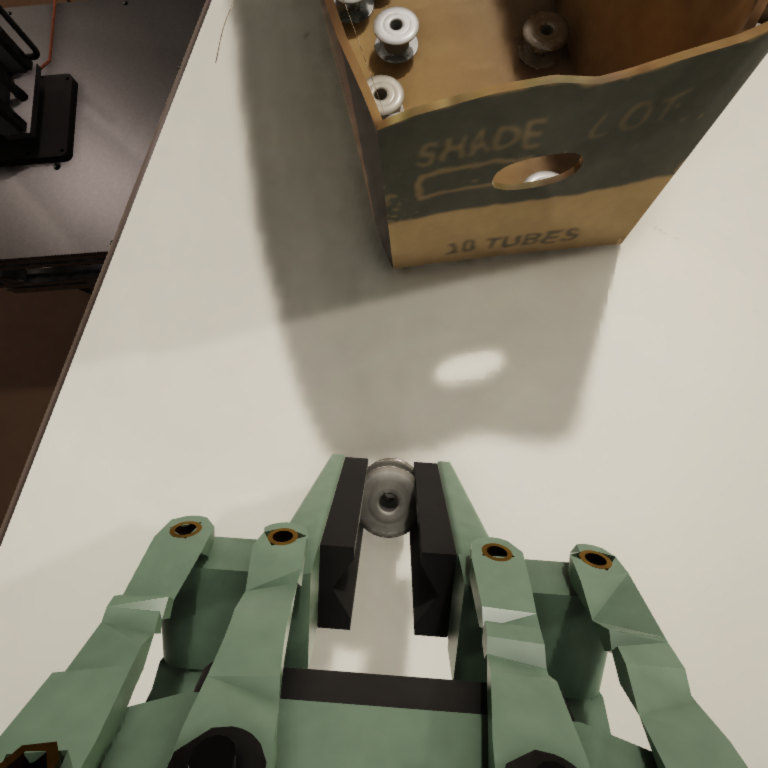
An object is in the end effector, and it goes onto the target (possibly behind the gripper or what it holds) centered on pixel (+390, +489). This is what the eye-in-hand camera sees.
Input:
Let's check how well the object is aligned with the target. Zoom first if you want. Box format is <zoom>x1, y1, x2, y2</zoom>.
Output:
<zoom>330, 420, 460, 550</zoom>
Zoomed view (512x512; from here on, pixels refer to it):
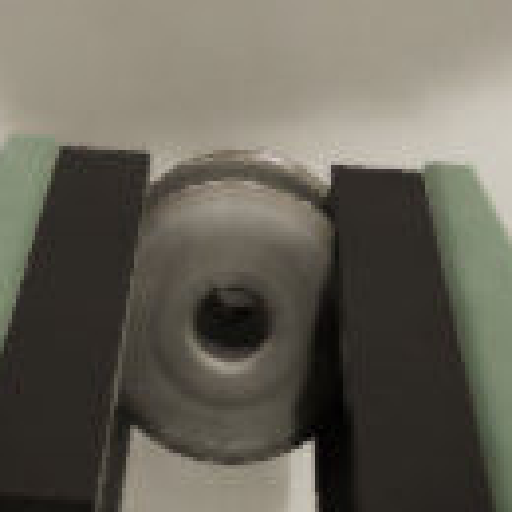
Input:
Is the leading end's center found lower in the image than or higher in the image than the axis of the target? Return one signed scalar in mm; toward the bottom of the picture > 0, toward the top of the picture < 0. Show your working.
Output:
Leading end at (231, 286), target at (239, 274)
Gap along the axis ≈ 8.7 mm
Pushed straight on, it lands at (234, 281)
Its miss has a component of 6.3 px toward the bottom of the picture
Scale that way ≈ 11.59 px/mm
Offset = 6.3 / 11.59 = 0.5 mm
=> 0.5
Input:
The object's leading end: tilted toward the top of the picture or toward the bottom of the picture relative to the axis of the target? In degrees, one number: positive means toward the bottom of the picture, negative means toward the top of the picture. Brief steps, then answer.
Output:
Leading end at (231, 286)
10 mm back along its center line: (231, 319)
If it were straight, that would be at (228, 292)
The difference has a component of 27.2 px toward the bottom of the picture
At about 13.18 px/mm, that's 27.2 / 13.18 = 2.1 mm
Its back end leans asin(2.1 / 10) = 12° that way, so its leading end points toward the top of the picture
=> -12
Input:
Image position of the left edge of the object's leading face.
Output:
(100, 286)
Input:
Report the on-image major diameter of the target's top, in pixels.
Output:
256 px
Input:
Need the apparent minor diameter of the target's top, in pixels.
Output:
245 px
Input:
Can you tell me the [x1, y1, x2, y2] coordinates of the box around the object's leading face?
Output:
[100, 155, 362, 416]
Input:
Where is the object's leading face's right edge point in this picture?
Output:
(363, 285)
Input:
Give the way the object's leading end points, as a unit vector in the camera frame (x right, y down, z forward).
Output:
[0.01, -0.02, 1.00]
